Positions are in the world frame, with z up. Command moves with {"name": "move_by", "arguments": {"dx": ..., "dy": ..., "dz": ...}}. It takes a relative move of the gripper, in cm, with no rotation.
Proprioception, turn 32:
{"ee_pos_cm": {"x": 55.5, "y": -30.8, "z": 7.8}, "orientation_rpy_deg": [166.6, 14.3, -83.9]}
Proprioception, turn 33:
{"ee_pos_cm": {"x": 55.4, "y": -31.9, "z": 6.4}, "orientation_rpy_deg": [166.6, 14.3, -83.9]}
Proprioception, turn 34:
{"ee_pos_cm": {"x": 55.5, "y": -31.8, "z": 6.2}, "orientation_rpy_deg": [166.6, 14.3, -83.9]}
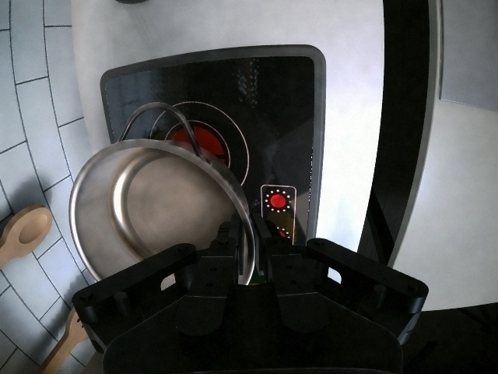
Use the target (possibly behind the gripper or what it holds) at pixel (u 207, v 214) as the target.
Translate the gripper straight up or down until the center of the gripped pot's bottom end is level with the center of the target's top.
{"name": "move_by", "arguments": {"dx": 0.0, "dy": 0.0, "dz": -4.0}}
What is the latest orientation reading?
[166.6, 14.3, -83.9]
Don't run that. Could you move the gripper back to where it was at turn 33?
{"name": "move_by", "arguments": {"dx": -0.1, "dy": -0.1, "dz": 0.2}}
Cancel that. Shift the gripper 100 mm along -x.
{"name": "move_by", "arguments": {"dx": -10.0, "dy": 0.0, "dz": 0.0}}
